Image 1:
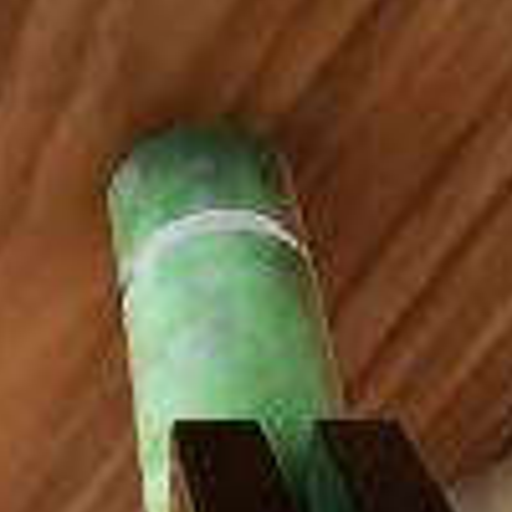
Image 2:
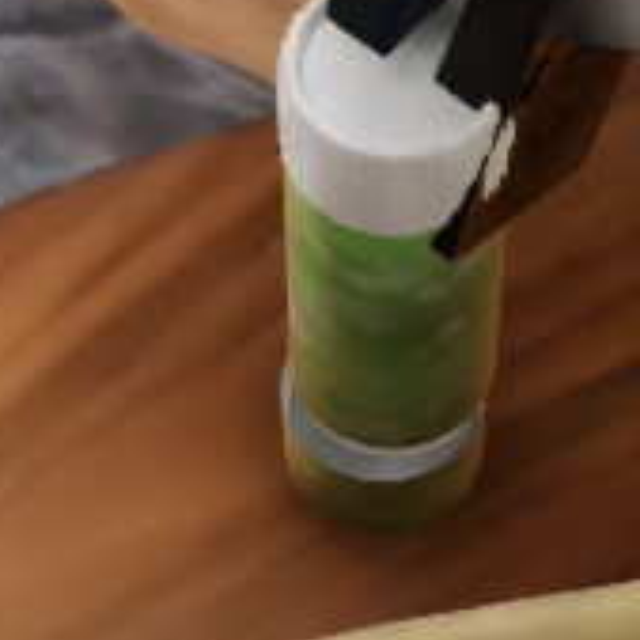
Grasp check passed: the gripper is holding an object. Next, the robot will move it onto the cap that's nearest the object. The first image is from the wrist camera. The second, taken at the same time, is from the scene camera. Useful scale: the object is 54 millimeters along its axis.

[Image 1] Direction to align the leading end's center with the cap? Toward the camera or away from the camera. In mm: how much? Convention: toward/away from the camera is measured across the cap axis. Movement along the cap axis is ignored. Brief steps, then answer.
Image 1: leading end at (215, 264), cap at (211, 249)
Image 2: leading end at (391, 382), cap at (383, 410)
Let g be the gap along the axis, d the offset away from image 1's camera, and s the offset to the right in image 1
s ≈ 0.1 mm
In image 1 it looks 1.5 mm out along the axis: 0.75 g + 0.66 d = 1.5
In image 2 it looks 2.6 mm out along the axis: 0.4 g - 0.83 d - 0.38 s = 2.6
Solving: g = 3.4 mm, d = -1.6 mm
Final answer: 1.6 mm away
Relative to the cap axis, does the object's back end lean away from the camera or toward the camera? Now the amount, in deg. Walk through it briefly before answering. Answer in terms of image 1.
Leading end at (215, 264)
10 mm back along its center line: (228, 341)
If it were straight, that would be at (230, 346)
The difference has a component of 4.9 px toward the camera
At about 6.91 px/mm, that's 4.9 / 6.91 = 0.7 mm
Its back end leans asin(0.7 / 10) = 4° that way, so its leading end points away from the camera
Final answer: 4° toward
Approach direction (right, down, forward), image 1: [-0.06, -0.72, 0.69]
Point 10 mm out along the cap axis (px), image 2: (383, 365)
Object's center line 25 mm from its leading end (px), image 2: (397, 244)
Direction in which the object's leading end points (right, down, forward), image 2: [0.14, 0.46, 0.88]
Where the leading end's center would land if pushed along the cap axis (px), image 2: (391, 396)
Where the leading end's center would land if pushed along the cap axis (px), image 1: (210, 239)
